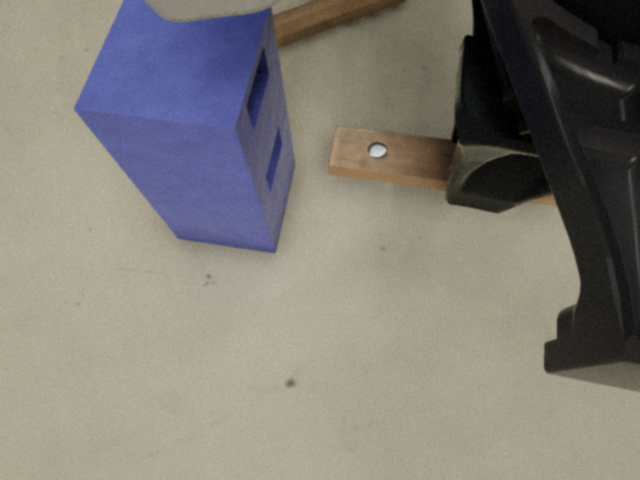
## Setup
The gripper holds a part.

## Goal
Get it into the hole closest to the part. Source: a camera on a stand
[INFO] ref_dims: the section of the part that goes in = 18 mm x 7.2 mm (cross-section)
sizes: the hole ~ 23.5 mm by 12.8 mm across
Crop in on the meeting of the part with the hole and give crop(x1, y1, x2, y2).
crop(160, 40, 430, 310)
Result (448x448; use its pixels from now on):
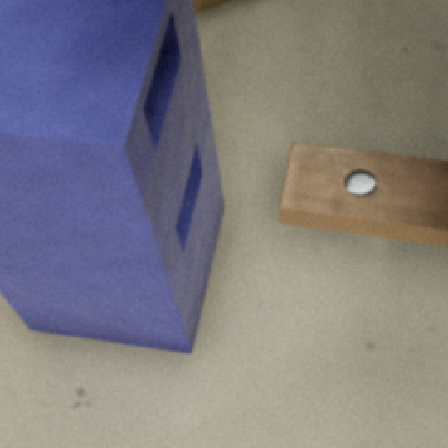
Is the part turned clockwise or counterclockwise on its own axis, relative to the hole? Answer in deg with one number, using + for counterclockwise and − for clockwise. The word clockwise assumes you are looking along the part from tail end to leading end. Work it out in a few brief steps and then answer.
Across its leading end, its midline runs from (278, 216) to (291, 149)
Matched to the hole, that would run from (278, 215) to (291, 150)
So it's rolled about 1° counterclockwise
So: 1
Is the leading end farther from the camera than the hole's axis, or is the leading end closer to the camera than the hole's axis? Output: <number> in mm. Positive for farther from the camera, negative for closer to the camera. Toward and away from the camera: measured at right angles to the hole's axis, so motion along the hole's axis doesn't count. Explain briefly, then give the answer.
Leading end at (285, 182), hole at (190, 199)
Gap along the axis ≈ 22.7 mm
Pushed straight in, it lands at (188, 170)
Its miss has a component of 4.9 px closer to the camera
Scale that way ≈ 0.93 px/mm
Offset = 4.9 / 0.93 = 5.3 mm
So: -5.3
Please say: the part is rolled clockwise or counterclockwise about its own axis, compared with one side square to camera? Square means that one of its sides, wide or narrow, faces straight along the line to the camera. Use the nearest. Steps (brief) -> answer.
Across its leading end, its midline runs from (278, 216) to (291, 149)
Square to the camera, that would run from (280, 221) to (290, 142)
So it's rolled about 32° clockwise
So: clockwise
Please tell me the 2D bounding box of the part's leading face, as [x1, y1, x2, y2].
[278, 140, 291, 224]
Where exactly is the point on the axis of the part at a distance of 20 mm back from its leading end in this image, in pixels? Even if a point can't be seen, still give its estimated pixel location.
(373, 193)
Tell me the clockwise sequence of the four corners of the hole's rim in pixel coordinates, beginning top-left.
(196, 142), (202, 173), (183, 255), (175, 227)
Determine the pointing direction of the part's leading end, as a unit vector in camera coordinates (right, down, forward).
[-0.98, -0.15, 0.10]
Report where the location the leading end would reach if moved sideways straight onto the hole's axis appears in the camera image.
(283, 211)
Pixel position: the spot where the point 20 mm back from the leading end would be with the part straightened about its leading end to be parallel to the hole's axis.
(373, 193)
